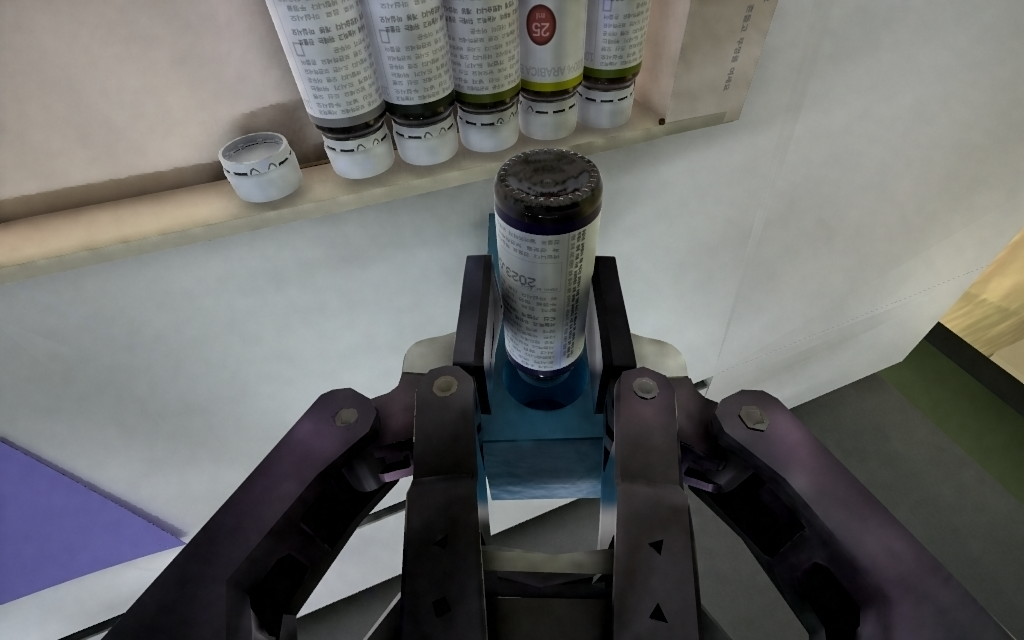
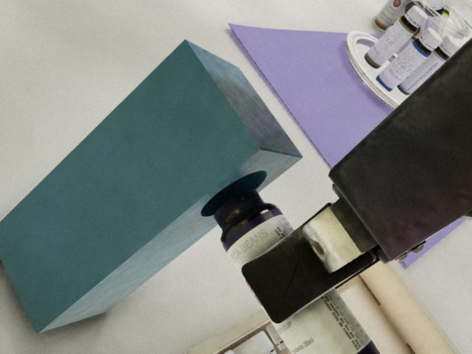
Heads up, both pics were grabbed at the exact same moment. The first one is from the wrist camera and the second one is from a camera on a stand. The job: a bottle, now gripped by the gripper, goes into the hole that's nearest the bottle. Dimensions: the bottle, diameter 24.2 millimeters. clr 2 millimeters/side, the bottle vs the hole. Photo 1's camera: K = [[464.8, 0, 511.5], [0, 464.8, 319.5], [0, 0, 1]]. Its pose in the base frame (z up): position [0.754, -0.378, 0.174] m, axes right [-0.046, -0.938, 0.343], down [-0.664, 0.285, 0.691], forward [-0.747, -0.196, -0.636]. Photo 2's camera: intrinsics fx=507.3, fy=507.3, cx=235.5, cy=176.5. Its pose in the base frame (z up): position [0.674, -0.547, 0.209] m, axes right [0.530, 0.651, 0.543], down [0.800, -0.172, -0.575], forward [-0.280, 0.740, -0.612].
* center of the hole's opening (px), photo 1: (545, 373)
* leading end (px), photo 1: (543, 363)
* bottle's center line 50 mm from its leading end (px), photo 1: (546, 246)
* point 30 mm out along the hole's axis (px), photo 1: (545, 311)
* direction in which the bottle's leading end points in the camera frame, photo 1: [0.04, 0.65, 0.76]
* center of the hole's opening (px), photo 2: (234, 194)
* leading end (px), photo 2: (235, 204)
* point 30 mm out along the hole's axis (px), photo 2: (280, 264)
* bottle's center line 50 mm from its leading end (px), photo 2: (316, 325)
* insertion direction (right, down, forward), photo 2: [-0.53, -0.80, 0.28]
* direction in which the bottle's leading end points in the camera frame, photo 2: [-0.54, -0.79, 0.29]
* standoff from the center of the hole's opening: 3 mm
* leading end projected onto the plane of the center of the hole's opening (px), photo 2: (230, 197)
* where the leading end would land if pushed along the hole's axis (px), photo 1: (543, 368)
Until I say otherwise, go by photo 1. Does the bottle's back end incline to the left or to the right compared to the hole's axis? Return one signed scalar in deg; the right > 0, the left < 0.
0
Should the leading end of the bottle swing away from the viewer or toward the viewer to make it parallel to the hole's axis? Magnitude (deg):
toward, 1°
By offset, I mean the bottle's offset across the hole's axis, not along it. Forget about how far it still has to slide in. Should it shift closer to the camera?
Yes
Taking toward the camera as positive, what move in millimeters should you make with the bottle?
2 mm
